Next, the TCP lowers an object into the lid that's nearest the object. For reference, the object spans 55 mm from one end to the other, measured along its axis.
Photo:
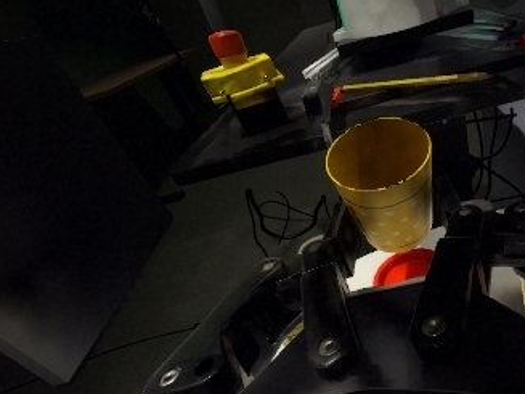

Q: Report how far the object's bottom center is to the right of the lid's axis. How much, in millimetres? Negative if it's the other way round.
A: -0.4
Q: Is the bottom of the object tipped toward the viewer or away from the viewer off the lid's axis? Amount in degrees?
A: Away, 15°
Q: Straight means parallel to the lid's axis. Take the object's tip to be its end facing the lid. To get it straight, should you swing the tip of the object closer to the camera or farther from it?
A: closer
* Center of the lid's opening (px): (412, 276)
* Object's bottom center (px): (398, 225)
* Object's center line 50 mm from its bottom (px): (380, 159)
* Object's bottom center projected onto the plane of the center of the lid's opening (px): (412, 276)
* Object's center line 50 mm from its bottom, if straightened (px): (376, 144)
